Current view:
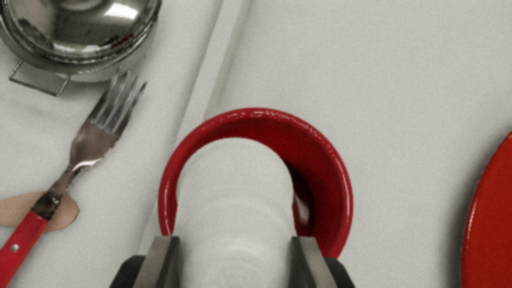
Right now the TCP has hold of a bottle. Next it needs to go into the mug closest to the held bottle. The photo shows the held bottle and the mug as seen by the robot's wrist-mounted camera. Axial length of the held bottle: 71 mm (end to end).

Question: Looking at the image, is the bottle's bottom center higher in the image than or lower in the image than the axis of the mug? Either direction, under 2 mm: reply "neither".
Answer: neither
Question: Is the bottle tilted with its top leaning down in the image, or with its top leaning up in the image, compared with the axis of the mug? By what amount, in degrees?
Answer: Down, 27°
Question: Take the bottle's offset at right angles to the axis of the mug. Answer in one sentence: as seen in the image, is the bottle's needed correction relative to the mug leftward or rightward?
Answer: Its needed correction is rightward.
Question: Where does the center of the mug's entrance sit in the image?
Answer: [255, 201]
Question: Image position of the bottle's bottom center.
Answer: [235, 193]
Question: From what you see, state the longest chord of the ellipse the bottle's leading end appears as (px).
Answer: 116 px
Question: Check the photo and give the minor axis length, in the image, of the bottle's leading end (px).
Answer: 108 px
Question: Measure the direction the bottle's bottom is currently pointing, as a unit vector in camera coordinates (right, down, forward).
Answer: [-0.04, -0.27, 0.96]
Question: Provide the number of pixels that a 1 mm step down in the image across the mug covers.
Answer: 2.2
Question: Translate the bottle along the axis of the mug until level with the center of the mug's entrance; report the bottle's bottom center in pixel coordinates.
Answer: [234, 200]
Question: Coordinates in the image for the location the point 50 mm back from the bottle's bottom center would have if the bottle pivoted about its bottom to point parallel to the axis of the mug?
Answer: [236, 177]
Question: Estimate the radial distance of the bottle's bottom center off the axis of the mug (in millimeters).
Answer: 10 mm
